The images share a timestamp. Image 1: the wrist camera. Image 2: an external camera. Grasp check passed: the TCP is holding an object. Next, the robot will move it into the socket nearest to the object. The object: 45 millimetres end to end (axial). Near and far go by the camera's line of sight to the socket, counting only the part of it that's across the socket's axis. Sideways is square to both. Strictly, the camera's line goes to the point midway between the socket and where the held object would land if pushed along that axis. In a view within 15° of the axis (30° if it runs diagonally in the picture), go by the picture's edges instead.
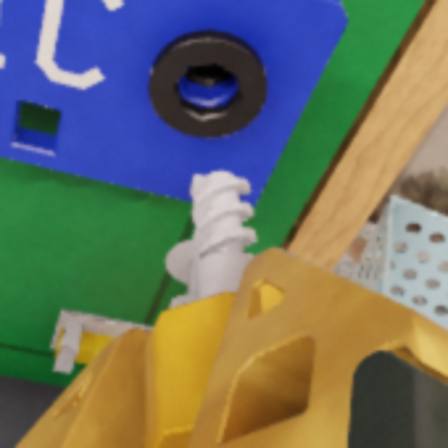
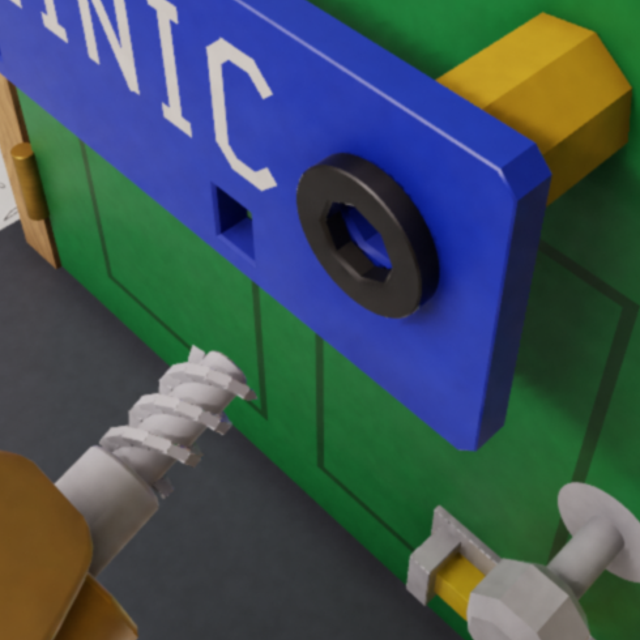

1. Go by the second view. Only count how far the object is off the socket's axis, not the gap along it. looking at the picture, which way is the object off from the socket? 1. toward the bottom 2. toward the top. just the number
1

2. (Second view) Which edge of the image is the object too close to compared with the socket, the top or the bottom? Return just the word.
bottom

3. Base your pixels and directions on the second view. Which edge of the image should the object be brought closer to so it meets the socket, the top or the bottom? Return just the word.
top

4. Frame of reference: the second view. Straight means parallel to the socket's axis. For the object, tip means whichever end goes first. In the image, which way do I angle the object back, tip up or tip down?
Tip down
